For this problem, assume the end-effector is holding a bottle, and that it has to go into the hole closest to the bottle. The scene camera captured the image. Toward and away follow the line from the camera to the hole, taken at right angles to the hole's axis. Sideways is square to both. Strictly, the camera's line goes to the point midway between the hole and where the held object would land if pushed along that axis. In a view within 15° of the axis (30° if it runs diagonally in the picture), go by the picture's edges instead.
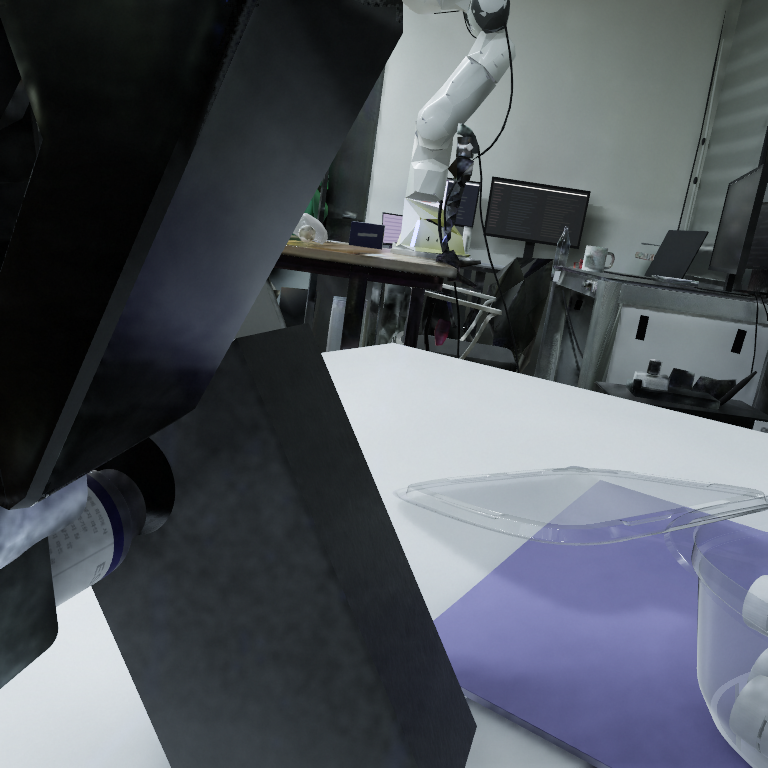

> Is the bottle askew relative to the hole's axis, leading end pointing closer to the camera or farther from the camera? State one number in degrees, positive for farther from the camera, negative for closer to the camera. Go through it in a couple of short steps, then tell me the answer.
If it were straight, the bottle would be seen about 45° from end-on
It's seen about 47° from end-on
Its tail end leans 47 - 45 = 2° farther from the camera, so its leading end points closer to the camera
Final answer: -2

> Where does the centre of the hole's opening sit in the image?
(127, 481)

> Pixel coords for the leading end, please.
(115, 505)

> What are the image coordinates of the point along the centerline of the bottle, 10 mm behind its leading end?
(79, 522)

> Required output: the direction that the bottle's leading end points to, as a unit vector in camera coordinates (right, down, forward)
[0.34, -0.19, 0.92]

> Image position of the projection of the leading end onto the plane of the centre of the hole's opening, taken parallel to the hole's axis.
(130, 497)

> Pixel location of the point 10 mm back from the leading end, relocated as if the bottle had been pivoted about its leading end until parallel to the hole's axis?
(80, 522)
